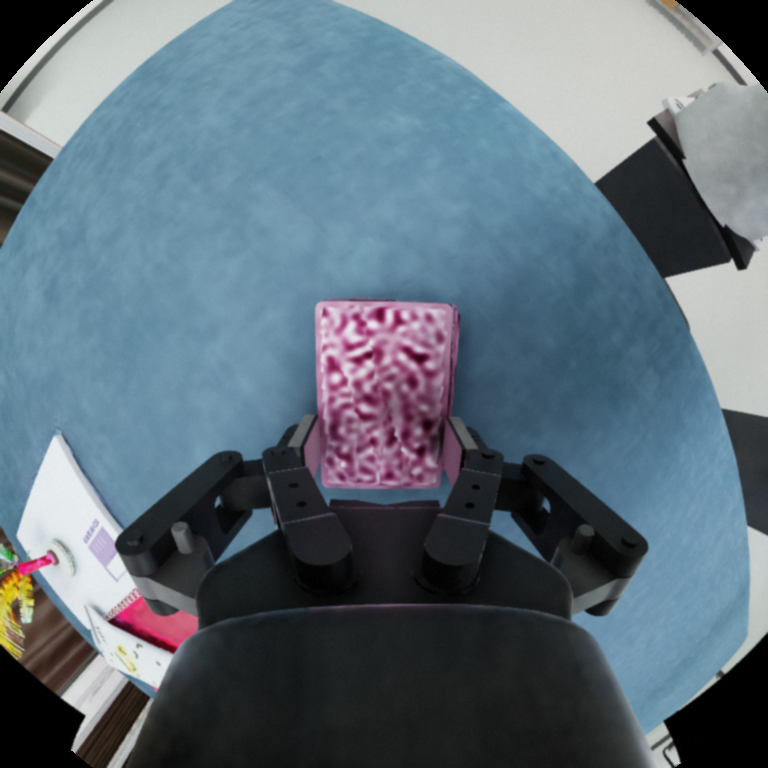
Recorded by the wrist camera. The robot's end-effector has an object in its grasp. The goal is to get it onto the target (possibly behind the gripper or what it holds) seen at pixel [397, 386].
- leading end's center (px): (384, 398)
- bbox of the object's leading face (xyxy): [322, 298, 455, 482]
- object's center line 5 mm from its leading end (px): (384, 401)
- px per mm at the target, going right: 1.9
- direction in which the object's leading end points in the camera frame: [-0.02, -0.24, 0.97]
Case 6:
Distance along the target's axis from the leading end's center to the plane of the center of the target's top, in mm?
Hard to tell when looking along the axis: roughly 11 to 29 mm. A look from the side would settle it.
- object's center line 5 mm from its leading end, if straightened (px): (384, 399)
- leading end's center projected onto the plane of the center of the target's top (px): (384, 394)
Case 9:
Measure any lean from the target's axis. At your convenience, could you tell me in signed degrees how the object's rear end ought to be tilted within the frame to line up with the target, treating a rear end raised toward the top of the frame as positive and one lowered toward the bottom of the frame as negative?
+9.4°
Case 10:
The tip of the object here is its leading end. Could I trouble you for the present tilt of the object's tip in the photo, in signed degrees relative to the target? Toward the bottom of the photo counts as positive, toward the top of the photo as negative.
-9.4°
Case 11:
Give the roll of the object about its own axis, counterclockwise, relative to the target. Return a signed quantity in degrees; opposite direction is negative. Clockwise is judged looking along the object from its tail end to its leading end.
1.0
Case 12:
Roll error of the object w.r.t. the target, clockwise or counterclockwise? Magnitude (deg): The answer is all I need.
1.0 degrees counterclockwise
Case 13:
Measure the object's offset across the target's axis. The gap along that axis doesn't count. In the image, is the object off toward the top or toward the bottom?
Bottom
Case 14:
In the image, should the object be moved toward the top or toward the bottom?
Top
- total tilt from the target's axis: 9.4 degrees
